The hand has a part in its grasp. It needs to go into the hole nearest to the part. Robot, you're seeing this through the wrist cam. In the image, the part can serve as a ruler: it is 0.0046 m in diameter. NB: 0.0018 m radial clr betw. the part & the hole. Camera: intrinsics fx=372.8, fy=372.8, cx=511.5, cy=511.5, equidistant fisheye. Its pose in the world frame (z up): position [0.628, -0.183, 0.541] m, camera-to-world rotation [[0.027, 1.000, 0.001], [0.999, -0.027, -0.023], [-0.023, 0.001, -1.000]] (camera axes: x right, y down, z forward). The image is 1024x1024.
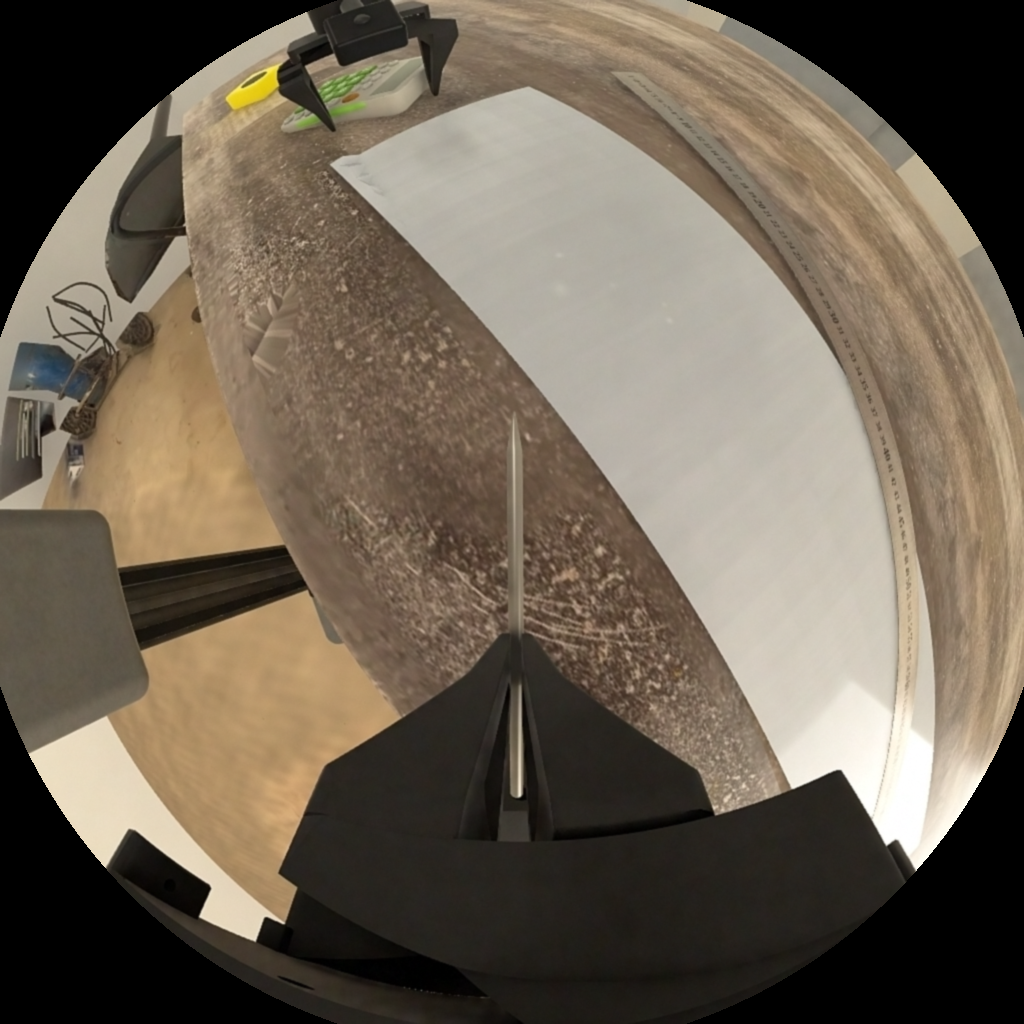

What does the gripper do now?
Move the part 1.9 mm to the right and 6.7 mm away from the viewer. Then slide it straight in.
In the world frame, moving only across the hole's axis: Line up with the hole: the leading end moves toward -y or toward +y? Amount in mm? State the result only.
1.8 mm +y
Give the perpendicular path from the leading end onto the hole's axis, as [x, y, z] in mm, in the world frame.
[0.0, 1.8, -6.7]
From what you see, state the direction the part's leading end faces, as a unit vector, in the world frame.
[1.00, -0.02, -0.01]
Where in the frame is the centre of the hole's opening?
(522, 794)
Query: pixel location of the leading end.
(516, 794)
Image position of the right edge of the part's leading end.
(523, 794)
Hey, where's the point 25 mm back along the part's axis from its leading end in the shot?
(516, 744)
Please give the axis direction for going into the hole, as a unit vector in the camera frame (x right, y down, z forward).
[0.03, 1.00, 0.00]
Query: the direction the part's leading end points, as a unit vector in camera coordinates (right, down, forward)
[0.01, 1.00, 0.01]
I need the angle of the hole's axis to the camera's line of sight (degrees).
47
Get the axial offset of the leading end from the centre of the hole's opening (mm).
6.0
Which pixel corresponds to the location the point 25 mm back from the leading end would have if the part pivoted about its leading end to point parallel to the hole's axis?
(515, 743)
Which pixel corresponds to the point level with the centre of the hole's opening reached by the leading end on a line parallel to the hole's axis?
(517, 805)
